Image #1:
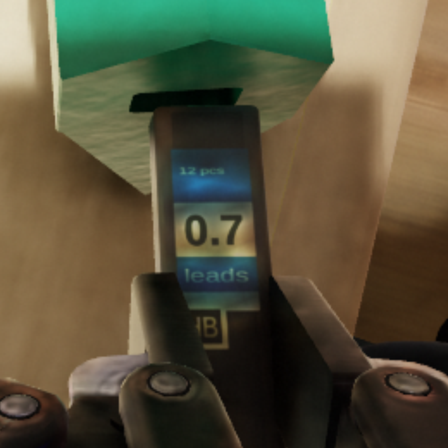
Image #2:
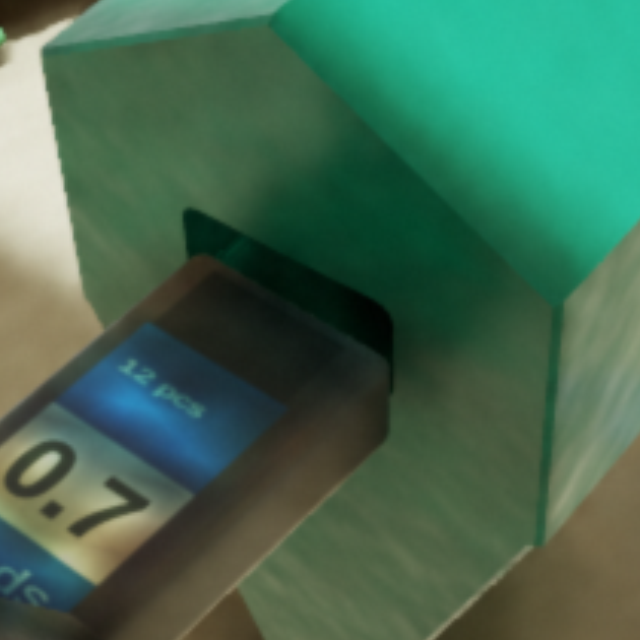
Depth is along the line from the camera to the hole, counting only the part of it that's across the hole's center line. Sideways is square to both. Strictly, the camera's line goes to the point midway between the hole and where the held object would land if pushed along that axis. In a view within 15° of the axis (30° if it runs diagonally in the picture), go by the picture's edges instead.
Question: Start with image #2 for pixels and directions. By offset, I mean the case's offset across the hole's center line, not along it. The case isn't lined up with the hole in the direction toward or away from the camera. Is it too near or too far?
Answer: Too near
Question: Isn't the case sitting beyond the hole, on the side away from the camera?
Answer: No
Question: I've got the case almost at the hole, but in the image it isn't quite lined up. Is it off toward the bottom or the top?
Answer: bottom
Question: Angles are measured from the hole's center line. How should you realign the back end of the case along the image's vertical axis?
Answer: Tilt it down
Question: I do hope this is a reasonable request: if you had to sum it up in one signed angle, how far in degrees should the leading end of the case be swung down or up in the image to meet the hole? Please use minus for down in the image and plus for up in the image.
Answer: +3°
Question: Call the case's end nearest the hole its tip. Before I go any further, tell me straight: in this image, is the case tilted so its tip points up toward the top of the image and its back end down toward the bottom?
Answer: No
